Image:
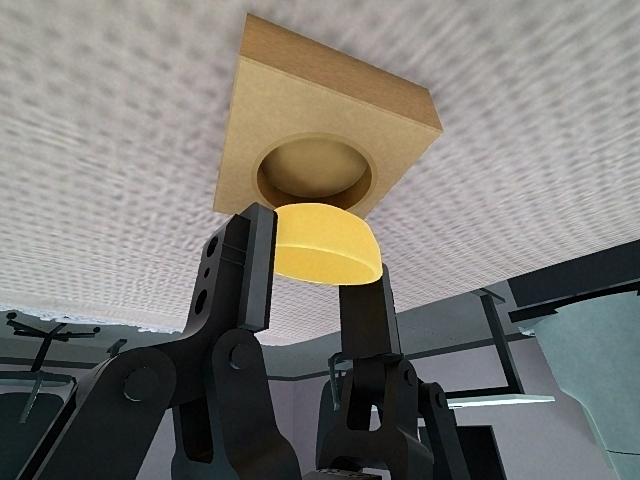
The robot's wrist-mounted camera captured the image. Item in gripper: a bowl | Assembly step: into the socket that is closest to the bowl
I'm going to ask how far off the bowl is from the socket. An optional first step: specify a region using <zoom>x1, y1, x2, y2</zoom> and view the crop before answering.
<zoom>210, 70, 430, 290</zoom>
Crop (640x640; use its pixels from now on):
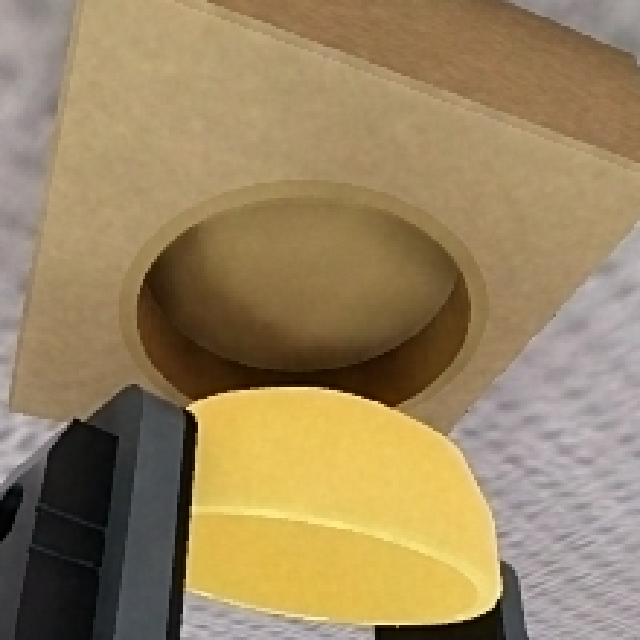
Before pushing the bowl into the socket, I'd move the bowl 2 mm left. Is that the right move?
Not yet. Tilt the bowl's back end 11 degrees right and 11 degrees toward the camera, pivoting on its leading end. Then make that move, and guide it straight in.
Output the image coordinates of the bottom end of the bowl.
(323, 433)
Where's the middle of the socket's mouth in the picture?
(303, 330)
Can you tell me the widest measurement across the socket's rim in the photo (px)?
335 px
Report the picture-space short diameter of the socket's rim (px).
230 px
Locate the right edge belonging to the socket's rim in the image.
(469, 324)
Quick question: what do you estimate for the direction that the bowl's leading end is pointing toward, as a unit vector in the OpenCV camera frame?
[0.15, -0.93, 0.35]
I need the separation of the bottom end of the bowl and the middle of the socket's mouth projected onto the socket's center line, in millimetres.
18 mm
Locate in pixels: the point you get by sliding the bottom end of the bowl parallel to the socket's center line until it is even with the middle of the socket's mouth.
(319, 329)
